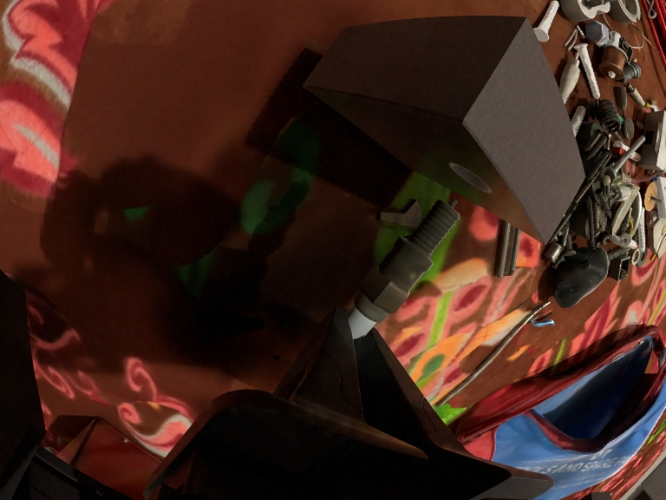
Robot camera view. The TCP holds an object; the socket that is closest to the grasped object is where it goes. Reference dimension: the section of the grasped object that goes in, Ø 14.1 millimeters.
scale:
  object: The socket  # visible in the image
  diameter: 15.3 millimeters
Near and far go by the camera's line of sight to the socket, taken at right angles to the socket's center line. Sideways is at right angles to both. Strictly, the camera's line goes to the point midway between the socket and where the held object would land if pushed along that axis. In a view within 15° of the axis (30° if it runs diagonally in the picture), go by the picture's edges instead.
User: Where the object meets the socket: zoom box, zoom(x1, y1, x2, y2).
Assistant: zoom(340, 150, 560, 370)
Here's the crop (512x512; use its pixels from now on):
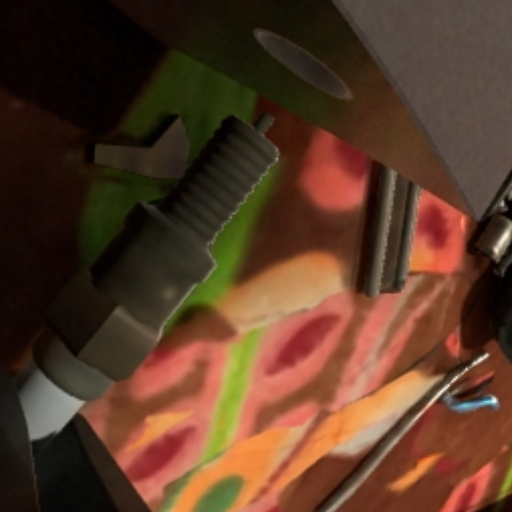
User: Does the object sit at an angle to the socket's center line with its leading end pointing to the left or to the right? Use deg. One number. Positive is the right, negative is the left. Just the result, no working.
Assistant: 3
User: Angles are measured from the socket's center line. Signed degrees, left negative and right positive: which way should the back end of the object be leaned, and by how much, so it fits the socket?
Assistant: +3°
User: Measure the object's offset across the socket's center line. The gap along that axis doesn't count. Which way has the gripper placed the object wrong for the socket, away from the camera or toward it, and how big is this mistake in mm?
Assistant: Toward the camera, 4.5 mm.
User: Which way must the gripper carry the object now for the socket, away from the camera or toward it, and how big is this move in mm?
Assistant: Away from the camera, 4.5 mm.
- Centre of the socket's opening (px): (302, 64)
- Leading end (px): (268, 114)
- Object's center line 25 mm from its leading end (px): (157, 259)
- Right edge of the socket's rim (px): (347, 96)
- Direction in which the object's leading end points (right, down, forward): [0.58, -0.78, -0.22]
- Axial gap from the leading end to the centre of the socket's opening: 9.4 mm
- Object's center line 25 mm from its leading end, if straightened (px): (165, 265)
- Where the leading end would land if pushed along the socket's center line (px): (305, 58)
